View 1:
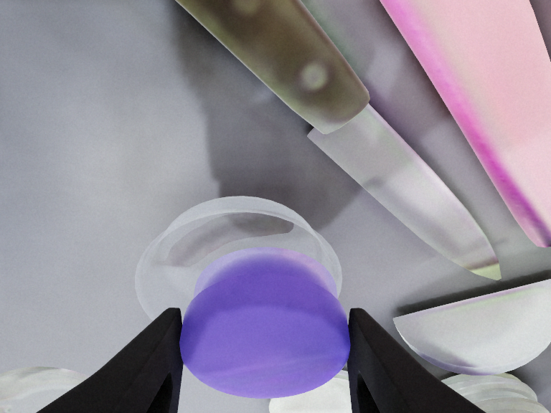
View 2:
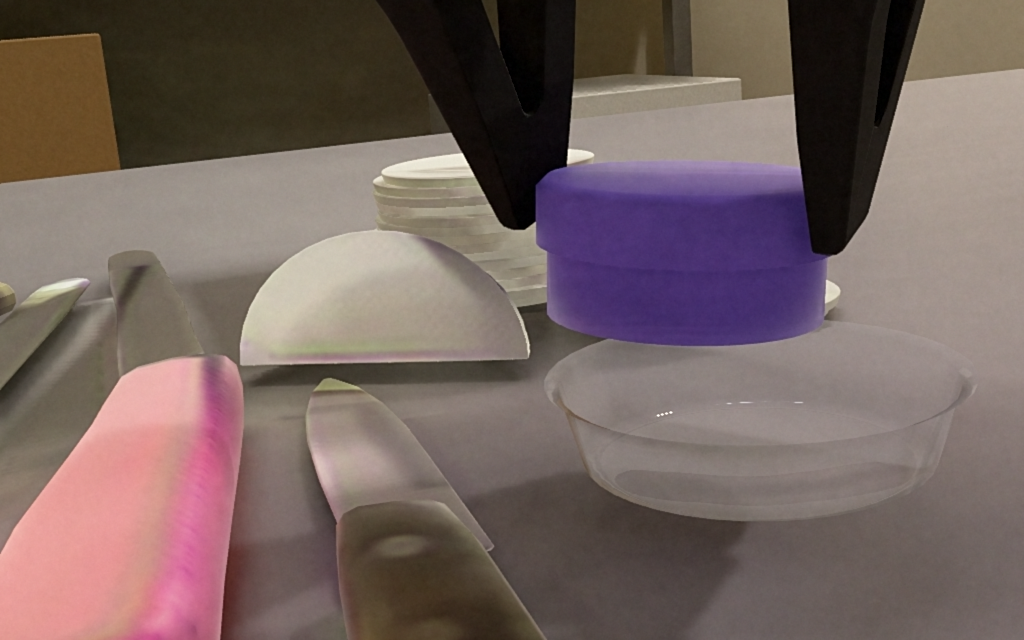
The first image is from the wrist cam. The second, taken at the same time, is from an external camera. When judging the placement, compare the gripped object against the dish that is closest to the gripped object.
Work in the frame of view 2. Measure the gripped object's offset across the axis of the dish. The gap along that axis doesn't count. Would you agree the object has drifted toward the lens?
Yes
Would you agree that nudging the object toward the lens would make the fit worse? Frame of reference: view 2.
Yes
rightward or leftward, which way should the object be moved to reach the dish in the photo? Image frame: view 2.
rightward
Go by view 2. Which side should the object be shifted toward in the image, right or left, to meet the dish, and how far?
Right, 9.5 mm
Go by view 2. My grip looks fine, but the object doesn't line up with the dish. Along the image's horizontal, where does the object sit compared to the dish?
To the left of it.
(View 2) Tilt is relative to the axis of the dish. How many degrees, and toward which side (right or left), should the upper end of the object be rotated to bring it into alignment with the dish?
3.8° to the left
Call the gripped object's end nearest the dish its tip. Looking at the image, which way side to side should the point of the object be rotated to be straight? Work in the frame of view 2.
Right
